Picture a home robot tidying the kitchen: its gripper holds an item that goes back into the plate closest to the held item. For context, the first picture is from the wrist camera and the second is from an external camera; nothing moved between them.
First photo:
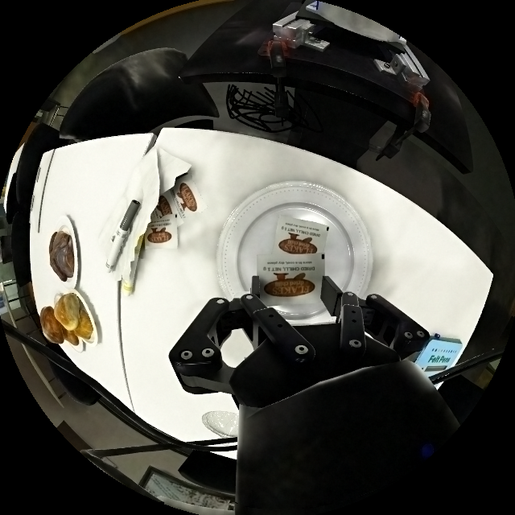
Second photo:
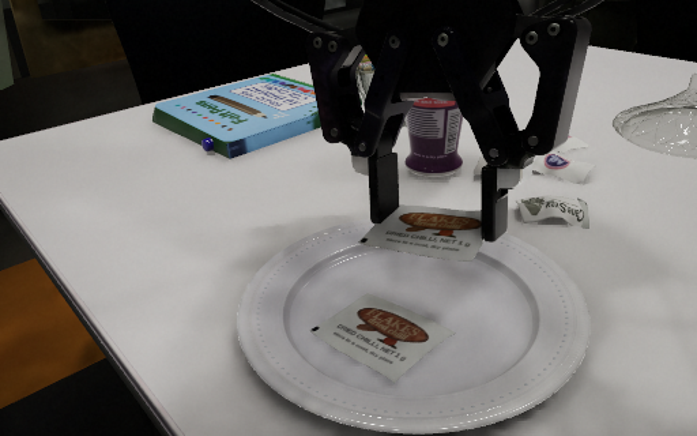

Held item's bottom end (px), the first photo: (291, 279)
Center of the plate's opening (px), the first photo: (297, 264)
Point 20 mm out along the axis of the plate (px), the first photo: (300, 267)
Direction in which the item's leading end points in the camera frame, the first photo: [-0.01, -0.05, 1.00]
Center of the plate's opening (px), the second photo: (408, 295)
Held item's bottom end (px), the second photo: (431, 231)
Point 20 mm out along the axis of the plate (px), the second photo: (408, 265)
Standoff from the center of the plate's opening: 40.1 mm
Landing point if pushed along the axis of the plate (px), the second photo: (430, 293)
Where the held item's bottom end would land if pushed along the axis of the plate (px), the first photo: (288, 271)

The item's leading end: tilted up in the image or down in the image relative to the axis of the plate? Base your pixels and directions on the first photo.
Down

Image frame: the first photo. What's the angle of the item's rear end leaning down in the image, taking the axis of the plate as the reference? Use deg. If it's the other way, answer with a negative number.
-3.9

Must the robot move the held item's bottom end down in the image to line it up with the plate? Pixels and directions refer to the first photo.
No

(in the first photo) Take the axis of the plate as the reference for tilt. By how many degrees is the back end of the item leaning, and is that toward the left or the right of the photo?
7.1°, toward the right.

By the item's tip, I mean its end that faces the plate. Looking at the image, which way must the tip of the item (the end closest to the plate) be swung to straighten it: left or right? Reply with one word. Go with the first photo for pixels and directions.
right

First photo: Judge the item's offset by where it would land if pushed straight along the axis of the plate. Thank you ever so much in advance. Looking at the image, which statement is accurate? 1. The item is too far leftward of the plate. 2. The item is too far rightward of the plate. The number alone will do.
1

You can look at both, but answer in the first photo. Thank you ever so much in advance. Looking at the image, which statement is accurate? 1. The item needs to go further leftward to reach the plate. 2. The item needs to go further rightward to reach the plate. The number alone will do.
2

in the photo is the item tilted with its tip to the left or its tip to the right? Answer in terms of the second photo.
right

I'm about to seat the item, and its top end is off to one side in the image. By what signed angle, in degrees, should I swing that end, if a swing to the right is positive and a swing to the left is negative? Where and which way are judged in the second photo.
8.1°

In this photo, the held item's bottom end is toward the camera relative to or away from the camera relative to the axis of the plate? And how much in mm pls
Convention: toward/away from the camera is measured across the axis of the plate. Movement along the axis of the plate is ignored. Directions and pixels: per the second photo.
2.5 mm away

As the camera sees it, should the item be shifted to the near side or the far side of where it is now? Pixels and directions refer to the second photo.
the near side
